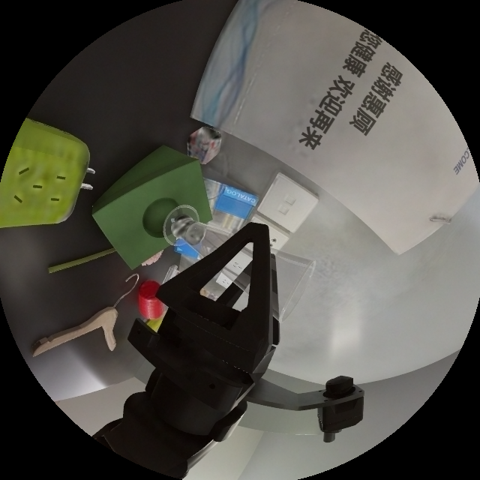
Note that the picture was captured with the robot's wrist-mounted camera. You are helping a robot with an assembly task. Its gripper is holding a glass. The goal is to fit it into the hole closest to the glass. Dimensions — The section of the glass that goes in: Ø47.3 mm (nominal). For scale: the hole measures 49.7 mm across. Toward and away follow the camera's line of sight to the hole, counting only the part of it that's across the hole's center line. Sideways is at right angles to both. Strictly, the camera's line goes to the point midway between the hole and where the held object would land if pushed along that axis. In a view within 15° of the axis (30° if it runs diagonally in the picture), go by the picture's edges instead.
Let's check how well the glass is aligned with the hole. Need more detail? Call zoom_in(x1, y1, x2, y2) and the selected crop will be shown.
zoom_in(100, 110, 370, 380)
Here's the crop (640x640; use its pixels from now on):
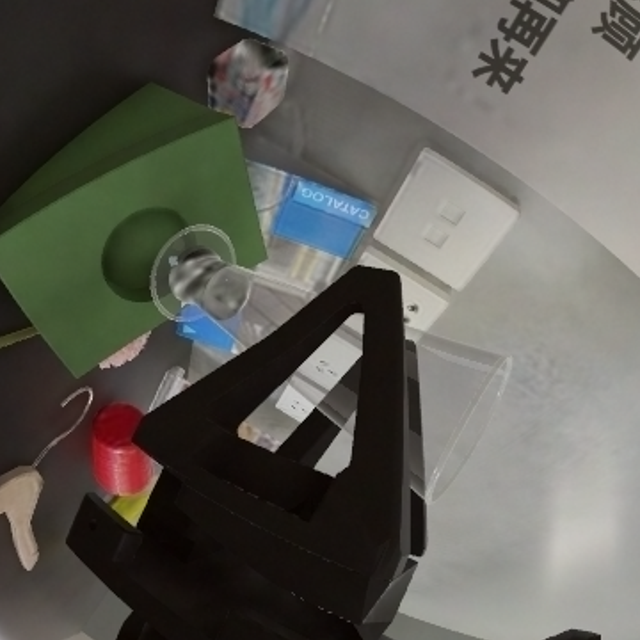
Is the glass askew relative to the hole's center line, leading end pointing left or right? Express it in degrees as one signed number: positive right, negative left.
-9
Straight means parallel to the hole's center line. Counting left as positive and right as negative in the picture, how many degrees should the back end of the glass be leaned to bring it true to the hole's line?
9°
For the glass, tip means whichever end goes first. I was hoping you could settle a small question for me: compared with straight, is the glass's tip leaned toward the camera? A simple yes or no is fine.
No
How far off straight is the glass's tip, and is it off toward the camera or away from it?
2°, away from the camera
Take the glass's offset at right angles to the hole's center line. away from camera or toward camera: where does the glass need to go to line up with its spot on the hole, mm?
toward camera, 12.5 mm
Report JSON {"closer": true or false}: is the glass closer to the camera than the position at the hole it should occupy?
{"closer": false}
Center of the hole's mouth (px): (150, 256)
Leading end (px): (194, 274)
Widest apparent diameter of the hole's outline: 103 px
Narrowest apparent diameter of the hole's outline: 86 px
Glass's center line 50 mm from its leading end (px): (263, 314)
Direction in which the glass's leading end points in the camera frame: [-0.75, -0.36, 0.55]
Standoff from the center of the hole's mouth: 17.9 mm
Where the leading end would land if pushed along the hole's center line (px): (180, 258)
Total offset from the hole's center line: 16.2 mm
